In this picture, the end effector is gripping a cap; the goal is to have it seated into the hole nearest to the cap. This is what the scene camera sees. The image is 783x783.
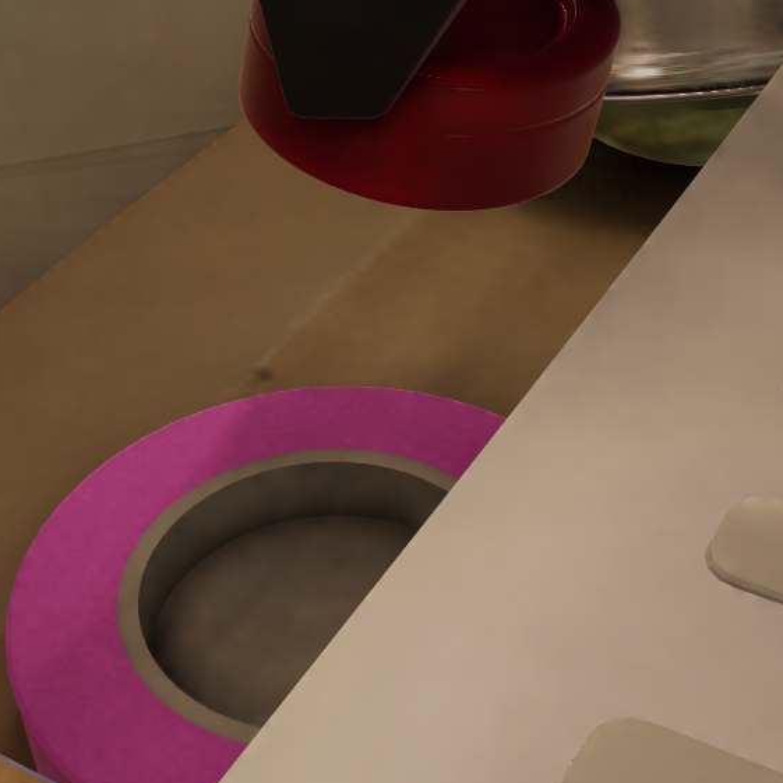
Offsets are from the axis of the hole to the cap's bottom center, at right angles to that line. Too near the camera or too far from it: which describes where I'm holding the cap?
Too far from it.

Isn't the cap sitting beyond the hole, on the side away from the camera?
Yes

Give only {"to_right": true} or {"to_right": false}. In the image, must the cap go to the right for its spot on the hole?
{"to_right": false}

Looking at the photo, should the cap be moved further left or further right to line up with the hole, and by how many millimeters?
Further left, 15.9 mm

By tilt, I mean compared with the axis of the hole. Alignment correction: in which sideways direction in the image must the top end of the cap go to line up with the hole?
Left

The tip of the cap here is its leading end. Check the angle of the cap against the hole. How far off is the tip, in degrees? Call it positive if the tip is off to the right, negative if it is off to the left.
-13°

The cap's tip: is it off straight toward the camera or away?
Away, by 4°.
